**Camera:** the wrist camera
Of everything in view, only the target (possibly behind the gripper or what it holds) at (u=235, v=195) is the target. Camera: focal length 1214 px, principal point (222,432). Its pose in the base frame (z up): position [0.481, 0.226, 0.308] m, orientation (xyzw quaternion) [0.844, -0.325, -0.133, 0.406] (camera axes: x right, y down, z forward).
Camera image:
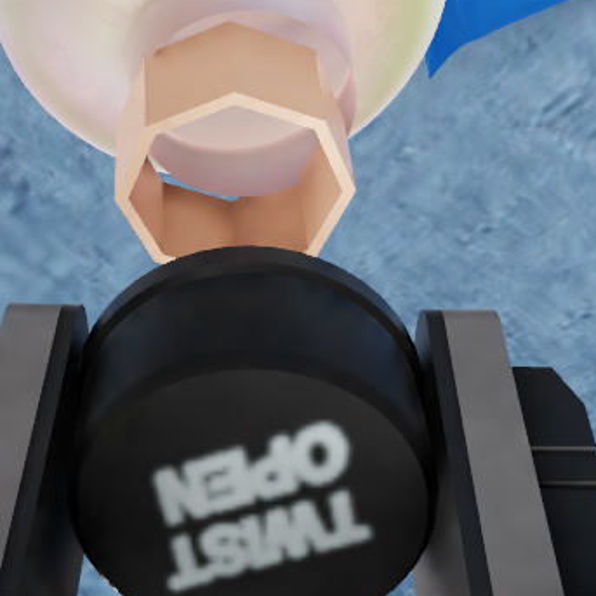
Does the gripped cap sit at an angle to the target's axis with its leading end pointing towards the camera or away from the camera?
Away
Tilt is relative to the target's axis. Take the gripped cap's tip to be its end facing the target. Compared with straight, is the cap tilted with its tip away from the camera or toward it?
It's tilted with its tip away from the camera.
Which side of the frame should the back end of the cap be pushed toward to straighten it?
Right
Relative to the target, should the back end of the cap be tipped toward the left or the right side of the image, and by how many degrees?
Toward the right side, 3 degrees
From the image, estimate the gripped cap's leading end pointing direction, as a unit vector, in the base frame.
[-0.13, -0.24, -0.96]
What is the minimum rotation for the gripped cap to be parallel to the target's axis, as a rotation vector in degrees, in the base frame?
[14, -7, 0]
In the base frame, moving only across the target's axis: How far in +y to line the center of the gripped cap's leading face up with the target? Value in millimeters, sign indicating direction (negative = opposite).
-2.4
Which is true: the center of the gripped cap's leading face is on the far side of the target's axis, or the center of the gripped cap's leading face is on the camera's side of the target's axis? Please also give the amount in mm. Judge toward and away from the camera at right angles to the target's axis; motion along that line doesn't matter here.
2.9 mm to the camera's side
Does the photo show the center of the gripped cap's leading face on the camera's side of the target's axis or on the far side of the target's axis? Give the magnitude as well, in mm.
2.9 mm to the camera's side
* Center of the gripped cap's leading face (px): (249,402)
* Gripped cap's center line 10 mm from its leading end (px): (247,465)
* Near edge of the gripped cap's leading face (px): (240,244)
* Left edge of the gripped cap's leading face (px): (77,409)
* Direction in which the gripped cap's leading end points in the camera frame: [0.03, -0.57, 0.82]
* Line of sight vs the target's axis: 40°
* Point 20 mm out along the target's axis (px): (244,320)
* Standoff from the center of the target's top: 33.7 mm
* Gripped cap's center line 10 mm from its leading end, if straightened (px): (255,487)
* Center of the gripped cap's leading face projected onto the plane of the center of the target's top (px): (233,175)
